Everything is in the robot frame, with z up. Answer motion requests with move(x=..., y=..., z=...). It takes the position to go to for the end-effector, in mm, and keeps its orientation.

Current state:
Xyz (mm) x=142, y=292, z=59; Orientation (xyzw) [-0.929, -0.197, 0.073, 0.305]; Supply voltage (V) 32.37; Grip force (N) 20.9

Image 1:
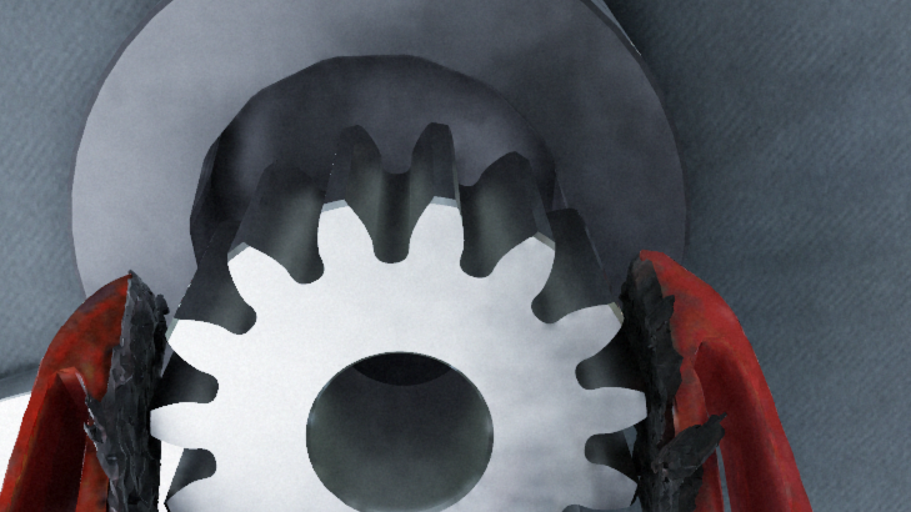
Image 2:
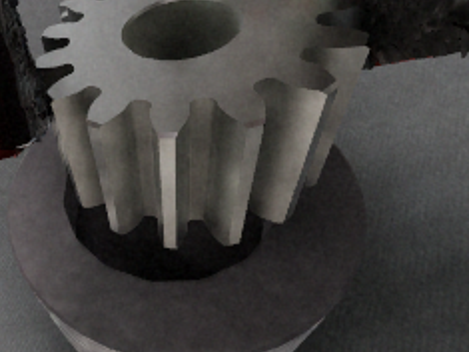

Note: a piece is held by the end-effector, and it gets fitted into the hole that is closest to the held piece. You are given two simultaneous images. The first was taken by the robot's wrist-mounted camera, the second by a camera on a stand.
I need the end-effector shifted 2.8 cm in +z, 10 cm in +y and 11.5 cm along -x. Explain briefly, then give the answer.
Now at x=142, y=292, z=59
Move by x=-115, y=100, z=28
x: 142 - 115 = 27
y: 292 + 100 = 392
z: 59 + 28 = 87
Answer: move(x=27, y=392, z=87)
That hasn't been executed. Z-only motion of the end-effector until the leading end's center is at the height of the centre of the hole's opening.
move(x=142, y=292, z=44)
